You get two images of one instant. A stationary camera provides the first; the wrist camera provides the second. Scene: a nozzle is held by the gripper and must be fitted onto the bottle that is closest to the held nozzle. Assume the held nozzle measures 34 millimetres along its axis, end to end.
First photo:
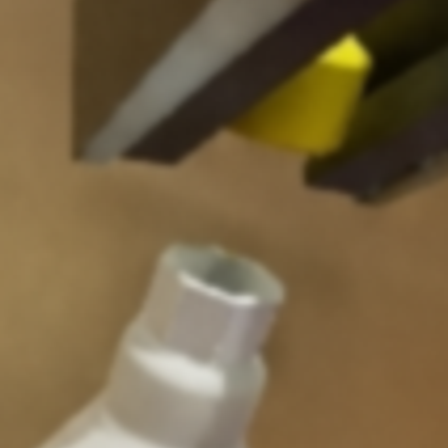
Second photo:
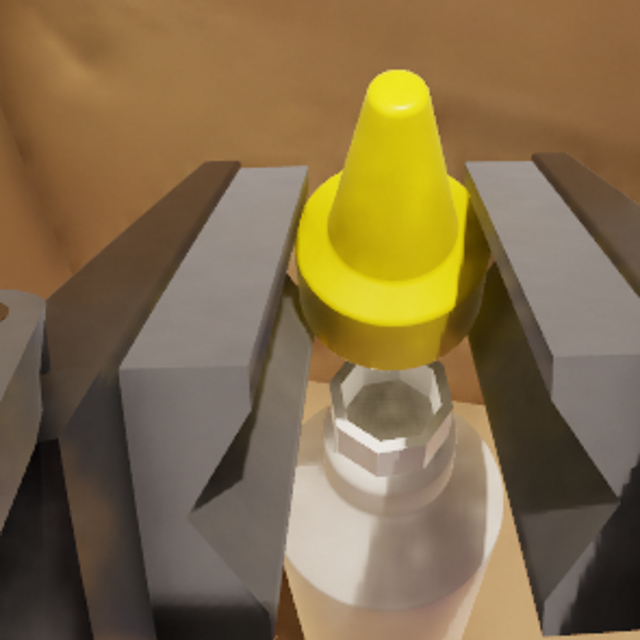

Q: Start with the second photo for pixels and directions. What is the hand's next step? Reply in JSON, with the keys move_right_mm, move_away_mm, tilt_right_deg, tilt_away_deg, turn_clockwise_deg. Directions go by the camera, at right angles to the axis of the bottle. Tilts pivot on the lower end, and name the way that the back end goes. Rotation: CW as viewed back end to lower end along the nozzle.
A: {"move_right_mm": 0.4, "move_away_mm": -4.4, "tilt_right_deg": 0, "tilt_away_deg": 0, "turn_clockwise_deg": 0}
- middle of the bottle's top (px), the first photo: [223, 272]
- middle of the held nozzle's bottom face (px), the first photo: [255, 120]
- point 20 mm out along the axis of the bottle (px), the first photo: [280, 114]
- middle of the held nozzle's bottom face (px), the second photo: [390, 291]
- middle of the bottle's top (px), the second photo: [390, 395]
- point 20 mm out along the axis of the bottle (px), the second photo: [393, 315]
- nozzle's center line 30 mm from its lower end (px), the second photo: [397, 118]
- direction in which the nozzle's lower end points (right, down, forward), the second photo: [-0.06, 0.47, 0.88]
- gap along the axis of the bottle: 17.5 mm
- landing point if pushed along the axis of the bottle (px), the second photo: [388, 363]
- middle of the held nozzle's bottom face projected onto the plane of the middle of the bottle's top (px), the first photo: [208, 256]
